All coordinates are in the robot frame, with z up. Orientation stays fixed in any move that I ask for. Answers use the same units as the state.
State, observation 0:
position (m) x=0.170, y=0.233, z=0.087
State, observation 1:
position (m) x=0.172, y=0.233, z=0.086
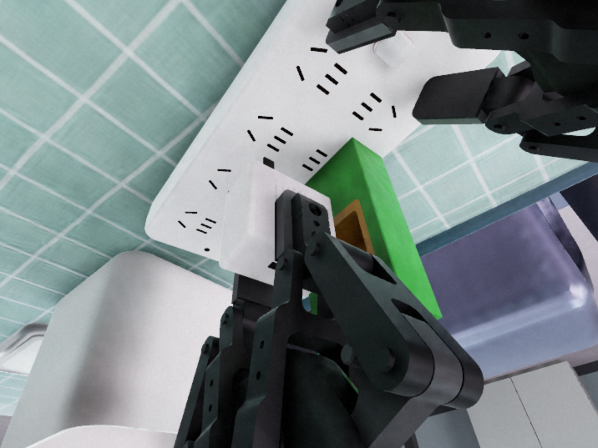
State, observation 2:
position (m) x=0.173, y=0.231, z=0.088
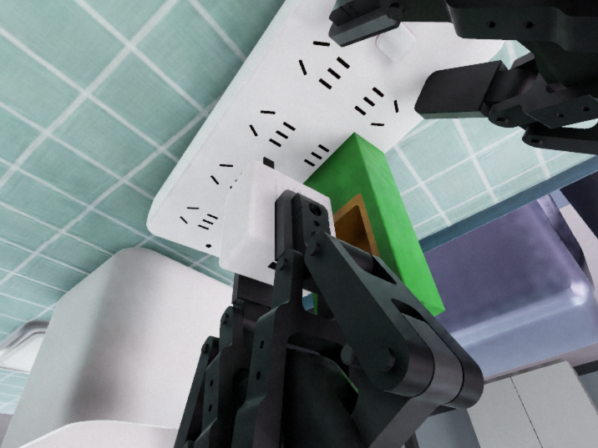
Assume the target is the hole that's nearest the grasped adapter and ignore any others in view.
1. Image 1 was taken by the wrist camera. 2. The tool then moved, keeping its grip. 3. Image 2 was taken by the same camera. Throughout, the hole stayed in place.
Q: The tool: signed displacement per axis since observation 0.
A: x=0.003, y=-0.002, z=0.001

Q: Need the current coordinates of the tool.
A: x=0.173, y=0.231, z=0.088

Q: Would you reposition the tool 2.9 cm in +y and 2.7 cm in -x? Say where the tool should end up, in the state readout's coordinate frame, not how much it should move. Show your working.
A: Now at x=0.173, y=0.231, z=0.088
Move by x=-0.027, y=0.029, z=0.000
x: 0.173 - 0.027 = 0.146
y: 0.231 + 0.029 = 0.260
z: 0.088 + 0.000 = 0.088
So: x=0.146, y=0.260, z=0.088
